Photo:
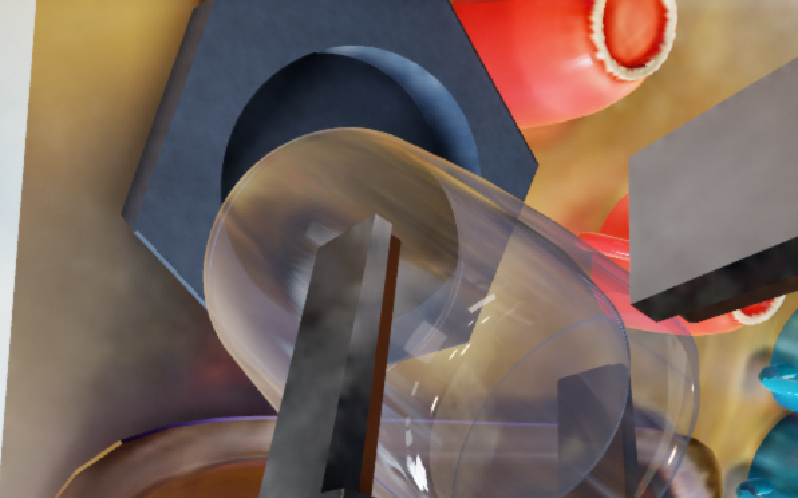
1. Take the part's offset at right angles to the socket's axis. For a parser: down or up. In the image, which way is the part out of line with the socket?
down
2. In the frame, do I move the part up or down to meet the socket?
up
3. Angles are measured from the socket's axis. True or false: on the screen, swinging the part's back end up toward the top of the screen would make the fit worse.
False
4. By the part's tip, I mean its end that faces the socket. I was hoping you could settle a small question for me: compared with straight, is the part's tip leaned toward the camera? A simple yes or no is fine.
Yes
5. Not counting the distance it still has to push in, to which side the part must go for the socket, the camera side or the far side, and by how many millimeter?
To the far side, 0.8 mm.
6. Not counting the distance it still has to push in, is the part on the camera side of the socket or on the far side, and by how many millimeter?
On the camera side, 0.8 mm.
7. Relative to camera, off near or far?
Near
